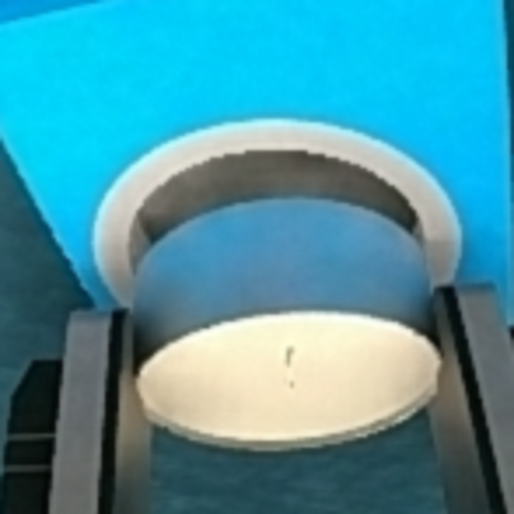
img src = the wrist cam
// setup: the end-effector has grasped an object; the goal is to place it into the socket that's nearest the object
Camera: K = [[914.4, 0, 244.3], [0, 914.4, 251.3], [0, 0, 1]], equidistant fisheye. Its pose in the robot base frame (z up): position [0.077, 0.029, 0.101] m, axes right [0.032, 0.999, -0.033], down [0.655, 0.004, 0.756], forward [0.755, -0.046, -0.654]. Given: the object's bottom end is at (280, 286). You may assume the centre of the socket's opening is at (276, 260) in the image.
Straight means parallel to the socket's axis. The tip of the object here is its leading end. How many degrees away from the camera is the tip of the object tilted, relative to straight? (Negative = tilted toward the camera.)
-6.6°
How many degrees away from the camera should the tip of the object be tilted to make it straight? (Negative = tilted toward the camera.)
6.6°
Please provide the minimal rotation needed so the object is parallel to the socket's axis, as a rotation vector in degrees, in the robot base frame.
[4, -7, 0]
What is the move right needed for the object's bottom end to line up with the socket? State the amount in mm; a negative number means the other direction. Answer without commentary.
-1
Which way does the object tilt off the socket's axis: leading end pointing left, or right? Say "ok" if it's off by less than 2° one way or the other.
Left
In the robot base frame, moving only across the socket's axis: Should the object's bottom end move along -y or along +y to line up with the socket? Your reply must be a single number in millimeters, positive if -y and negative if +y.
1
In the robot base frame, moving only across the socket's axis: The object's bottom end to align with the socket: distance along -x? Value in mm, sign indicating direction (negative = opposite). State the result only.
0
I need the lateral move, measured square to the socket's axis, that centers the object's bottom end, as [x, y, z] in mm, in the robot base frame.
[-0.3, -0.6, 0.0]
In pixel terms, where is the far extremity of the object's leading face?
(278, 354)
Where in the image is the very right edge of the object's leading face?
(425, 278)
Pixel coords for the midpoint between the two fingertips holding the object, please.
(288, 378)
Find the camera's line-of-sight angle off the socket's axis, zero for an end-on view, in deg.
49.6°
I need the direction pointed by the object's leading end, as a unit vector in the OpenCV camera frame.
[-0.04, -0.82, 0.56]
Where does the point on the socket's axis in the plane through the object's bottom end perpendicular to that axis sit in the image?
(276, 284)
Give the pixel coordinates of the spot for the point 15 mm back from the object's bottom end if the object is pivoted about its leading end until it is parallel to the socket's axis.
(279, 383)
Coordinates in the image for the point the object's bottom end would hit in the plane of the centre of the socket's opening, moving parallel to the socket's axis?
(281, 261)
